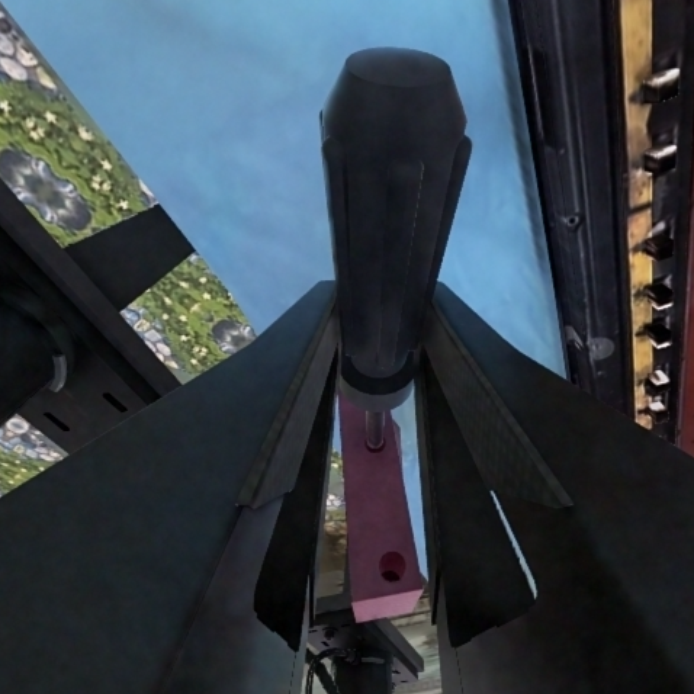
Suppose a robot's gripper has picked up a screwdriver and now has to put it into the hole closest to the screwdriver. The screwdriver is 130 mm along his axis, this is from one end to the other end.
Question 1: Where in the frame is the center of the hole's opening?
(375, 443)

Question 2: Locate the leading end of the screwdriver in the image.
(374, 441)

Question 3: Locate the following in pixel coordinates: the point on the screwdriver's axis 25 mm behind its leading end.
(376, 417)

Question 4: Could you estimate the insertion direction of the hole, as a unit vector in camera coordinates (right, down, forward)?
[-0.03, 0.71, 0.71]

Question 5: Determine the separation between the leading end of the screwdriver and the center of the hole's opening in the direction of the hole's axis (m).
0.0021

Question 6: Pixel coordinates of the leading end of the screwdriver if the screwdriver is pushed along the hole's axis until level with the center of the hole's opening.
(374, 444)

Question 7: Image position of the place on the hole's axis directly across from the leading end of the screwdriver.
(375, 440)

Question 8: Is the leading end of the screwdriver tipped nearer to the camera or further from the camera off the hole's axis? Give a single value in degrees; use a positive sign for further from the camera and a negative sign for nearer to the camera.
8

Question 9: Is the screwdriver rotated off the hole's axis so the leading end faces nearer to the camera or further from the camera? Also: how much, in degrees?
8° further

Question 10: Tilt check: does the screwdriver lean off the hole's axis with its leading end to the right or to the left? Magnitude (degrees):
1° left
